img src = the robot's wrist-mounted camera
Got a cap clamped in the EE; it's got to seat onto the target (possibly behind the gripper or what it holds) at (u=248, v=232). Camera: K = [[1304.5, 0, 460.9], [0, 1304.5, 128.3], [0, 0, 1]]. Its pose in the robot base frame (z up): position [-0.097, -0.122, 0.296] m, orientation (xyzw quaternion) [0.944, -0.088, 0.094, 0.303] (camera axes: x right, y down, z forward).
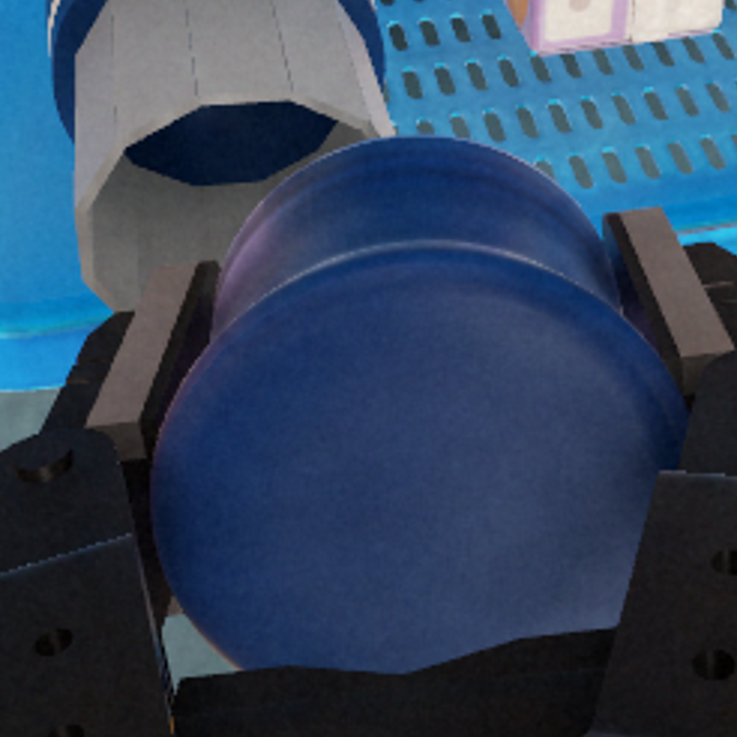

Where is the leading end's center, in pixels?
(417, 325)
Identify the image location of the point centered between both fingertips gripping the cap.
(420, 324)
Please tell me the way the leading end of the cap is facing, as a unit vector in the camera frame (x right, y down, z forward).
[-0.06, -0.32, 0.95]
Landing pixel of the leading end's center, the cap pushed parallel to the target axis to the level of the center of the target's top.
(393, 243)
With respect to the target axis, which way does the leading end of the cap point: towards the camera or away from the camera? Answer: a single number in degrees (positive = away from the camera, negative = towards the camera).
17.2
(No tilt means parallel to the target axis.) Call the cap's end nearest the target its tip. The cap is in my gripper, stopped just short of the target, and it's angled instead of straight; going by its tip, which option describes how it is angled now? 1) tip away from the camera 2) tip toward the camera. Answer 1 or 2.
1
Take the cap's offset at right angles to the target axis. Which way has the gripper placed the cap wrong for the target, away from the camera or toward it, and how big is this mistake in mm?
Away from the camera, 7.1 mm.
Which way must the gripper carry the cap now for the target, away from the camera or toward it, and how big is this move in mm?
Toward the camera, 7.1 mm.
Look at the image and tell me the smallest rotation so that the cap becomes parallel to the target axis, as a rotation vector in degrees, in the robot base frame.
[17, 8, 0]
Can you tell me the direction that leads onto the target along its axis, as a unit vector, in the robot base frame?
[0.00, 0.00, -1.00]
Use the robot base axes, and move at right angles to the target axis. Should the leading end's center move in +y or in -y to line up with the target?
+y
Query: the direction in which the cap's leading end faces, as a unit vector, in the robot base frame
[0.13, -0.29, -0.95]
